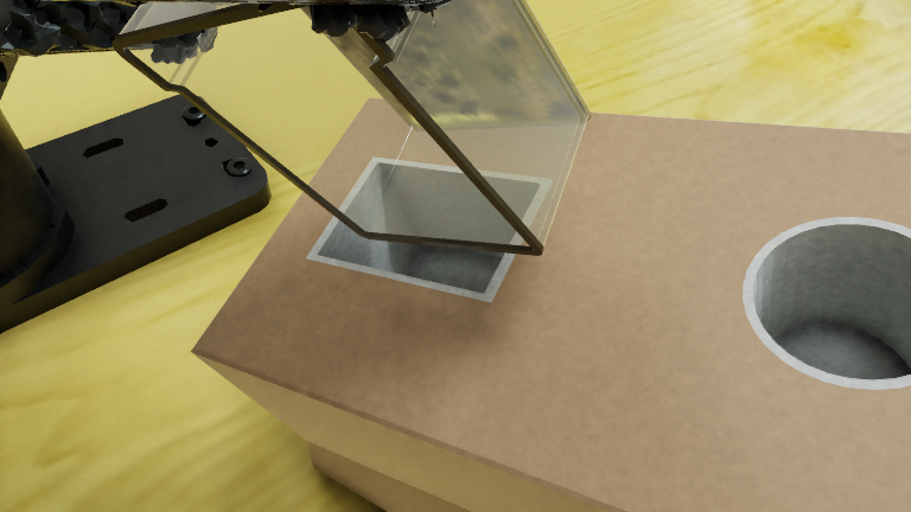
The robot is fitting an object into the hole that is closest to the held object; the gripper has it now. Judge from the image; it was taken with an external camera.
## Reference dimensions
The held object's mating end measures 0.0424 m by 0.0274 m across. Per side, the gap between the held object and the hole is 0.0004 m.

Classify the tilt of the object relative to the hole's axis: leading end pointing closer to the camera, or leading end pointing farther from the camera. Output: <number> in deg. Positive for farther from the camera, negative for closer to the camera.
1
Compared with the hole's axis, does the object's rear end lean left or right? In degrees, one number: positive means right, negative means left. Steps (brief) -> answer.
Leading end at (473, 184)
30 mm back along its center line: (378, 78)
If it were straight, that would be at (414, 53)
The difference has a component of 43.9 px left
At about 6.53 px/mm, that's 43.9 / 6.53 = 6.7 mm
Its rear end leans asin(6.7 / 30) = 13° that way, so its leading end points right
Answer: -13
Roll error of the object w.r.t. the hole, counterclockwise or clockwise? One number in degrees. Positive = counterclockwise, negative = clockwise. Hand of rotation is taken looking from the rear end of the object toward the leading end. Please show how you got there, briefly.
Across its leading end, its midline runs from (448, 248) to (497, 124)
Matched to the hole, that would run from (447, 248) to (498, 124)
So it's rolled about 1° counterclockwise
Answer: 1
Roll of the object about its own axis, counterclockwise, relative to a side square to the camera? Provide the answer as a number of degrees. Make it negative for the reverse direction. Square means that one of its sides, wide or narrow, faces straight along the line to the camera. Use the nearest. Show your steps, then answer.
Across its leading end, its midline runs from (448, 248) to (497, 124)
Square to the camera, that would run from (419, 233) to (528, 133)
So it's rolled about 36° counterclockwise
Answer: 36
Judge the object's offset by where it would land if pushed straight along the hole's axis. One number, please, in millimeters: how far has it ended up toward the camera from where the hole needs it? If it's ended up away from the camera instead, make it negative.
+11.6 mm
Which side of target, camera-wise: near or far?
Near.
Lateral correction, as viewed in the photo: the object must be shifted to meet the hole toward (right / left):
Left
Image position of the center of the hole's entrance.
(425, 220)
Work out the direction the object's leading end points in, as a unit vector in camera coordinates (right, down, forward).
[0.51, 0.46, 0.73]
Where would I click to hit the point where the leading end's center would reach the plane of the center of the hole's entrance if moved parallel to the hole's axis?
(494, 229)
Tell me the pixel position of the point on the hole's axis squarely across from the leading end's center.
(400, 176)
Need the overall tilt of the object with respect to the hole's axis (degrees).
13
